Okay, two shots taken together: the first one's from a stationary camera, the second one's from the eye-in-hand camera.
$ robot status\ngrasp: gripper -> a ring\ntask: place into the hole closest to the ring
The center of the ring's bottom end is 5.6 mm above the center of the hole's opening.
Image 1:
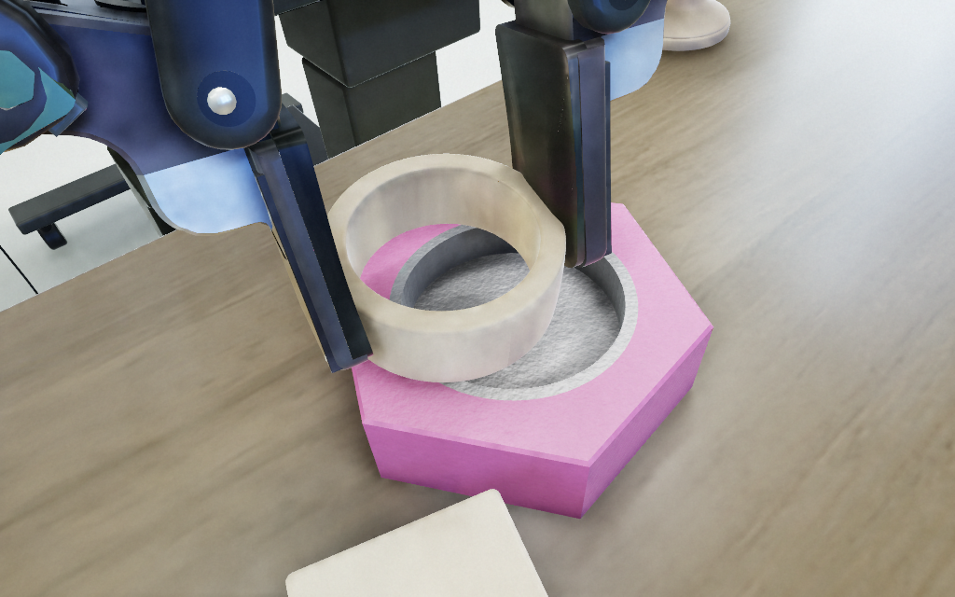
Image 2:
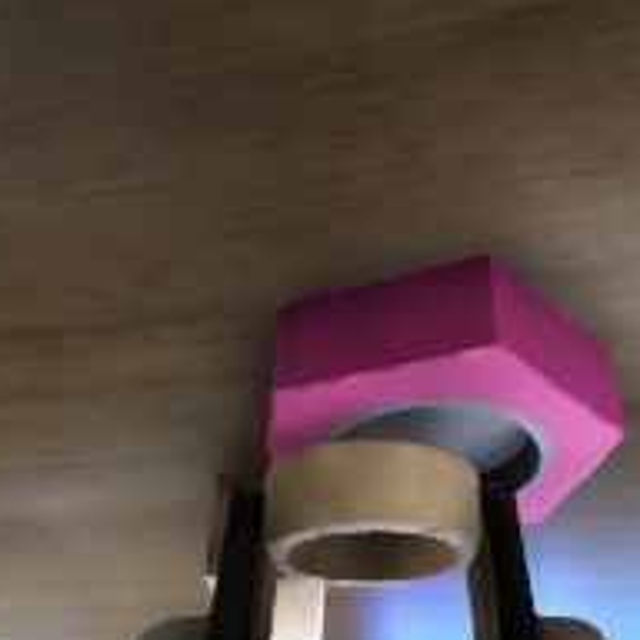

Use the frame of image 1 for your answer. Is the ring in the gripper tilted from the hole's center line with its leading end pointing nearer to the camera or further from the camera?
Further

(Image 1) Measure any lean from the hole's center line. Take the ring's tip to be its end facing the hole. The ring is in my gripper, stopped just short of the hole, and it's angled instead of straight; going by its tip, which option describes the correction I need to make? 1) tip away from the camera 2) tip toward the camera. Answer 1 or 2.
2

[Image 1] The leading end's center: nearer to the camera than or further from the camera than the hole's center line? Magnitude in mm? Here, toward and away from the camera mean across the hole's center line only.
Nearer, 2.0 mm

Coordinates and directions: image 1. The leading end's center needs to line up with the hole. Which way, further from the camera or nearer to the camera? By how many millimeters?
Further, 2.0 mm

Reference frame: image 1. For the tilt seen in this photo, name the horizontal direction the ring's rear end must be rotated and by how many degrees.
Left, 3.1°

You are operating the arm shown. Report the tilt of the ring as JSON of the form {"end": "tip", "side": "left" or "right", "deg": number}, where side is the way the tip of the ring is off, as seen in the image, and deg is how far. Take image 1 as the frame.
{"end": "tip", "side": "left", "deg": 3.1}
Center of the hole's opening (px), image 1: (511, 295)
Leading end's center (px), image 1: (446, 287)
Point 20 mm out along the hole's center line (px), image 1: (511, 216)
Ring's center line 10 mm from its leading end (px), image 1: (444, 251)
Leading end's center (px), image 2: (371, 485)
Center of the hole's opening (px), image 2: (431, 469)
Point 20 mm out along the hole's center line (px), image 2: (435, 561)
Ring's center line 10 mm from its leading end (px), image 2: (372, 534)
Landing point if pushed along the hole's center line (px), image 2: (371, 460)
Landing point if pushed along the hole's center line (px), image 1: (448, 307)

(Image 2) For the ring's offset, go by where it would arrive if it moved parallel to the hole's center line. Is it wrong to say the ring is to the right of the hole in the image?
Yes
